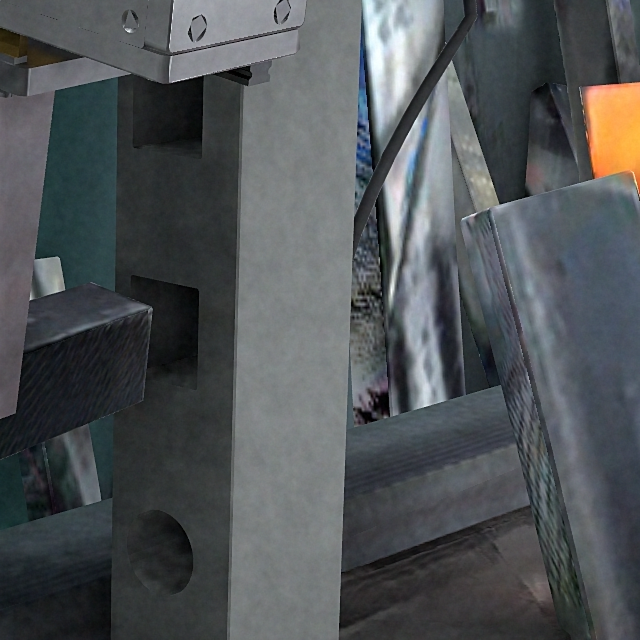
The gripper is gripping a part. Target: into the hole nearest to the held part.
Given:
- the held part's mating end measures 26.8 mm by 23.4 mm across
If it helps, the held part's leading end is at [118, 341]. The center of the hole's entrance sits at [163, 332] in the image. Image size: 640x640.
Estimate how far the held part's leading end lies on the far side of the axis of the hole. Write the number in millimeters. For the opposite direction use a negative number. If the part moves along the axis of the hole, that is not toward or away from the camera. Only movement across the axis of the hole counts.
-0.2
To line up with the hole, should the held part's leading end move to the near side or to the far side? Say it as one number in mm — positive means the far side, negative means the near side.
0.2
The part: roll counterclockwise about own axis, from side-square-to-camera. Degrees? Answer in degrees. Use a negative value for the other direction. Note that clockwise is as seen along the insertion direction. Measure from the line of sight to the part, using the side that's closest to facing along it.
-34
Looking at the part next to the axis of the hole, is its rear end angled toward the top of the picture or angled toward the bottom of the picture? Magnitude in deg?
down, 4 deg
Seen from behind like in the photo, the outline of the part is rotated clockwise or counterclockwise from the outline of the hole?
clockwise
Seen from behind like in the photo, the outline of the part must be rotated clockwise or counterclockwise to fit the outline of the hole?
counterclockwise
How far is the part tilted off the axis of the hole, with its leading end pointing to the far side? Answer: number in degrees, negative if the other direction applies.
-1
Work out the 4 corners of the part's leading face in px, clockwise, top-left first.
[92, 280], [154, 306], [144, 401], [83, 374]
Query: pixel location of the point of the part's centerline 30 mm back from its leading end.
[37, 369]
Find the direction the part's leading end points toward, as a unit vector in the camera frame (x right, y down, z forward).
[0.61, -0.23, 0.76]
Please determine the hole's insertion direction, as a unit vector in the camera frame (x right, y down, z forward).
[0.61, -0.16, 0.77]
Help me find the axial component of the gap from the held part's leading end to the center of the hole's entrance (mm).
17.7 mm
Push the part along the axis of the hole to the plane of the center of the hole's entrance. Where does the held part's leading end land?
[163, 329]
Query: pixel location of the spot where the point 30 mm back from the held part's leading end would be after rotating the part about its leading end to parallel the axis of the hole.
[36, 361]
